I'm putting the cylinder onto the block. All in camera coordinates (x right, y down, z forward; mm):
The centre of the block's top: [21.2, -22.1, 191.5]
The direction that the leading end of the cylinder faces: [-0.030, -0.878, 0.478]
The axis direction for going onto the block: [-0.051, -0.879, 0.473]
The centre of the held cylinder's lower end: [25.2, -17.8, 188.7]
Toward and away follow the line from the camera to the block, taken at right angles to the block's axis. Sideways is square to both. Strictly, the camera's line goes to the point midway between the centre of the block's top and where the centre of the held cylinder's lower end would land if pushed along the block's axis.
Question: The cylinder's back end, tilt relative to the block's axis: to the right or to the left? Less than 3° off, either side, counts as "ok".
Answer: ok

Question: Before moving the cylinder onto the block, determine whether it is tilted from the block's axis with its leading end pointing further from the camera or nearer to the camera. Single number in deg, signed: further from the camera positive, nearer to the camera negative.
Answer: 0

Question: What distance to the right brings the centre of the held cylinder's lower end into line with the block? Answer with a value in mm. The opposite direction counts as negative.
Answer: -3.8
